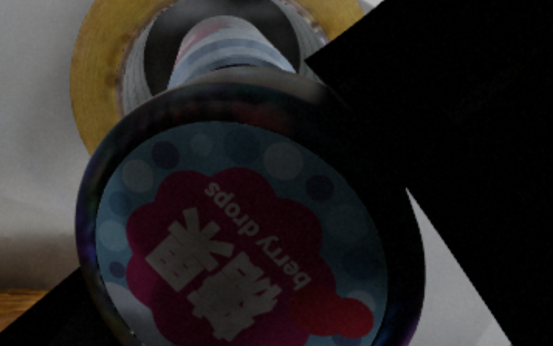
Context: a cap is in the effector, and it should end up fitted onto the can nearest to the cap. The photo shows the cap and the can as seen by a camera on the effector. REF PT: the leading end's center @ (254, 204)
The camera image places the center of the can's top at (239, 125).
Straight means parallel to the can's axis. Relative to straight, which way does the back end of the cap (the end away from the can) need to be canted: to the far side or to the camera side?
Far side

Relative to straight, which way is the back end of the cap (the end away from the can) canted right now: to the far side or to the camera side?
Camera side

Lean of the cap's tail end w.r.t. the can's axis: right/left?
left

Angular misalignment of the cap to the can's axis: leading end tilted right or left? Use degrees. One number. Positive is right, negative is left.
18

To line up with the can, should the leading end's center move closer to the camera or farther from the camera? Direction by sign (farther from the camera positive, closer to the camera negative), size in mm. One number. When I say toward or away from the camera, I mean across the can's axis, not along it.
3
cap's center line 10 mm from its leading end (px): (240, 236)
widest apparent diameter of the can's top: 140 px
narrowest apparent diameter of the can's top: 128 px
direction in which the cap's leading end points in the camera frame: [0.24, -0.17, 0.95]
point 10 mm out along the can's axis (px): (243, 140)
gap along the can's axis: 41 mm
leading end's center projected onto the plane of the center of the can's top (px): (235, 116)
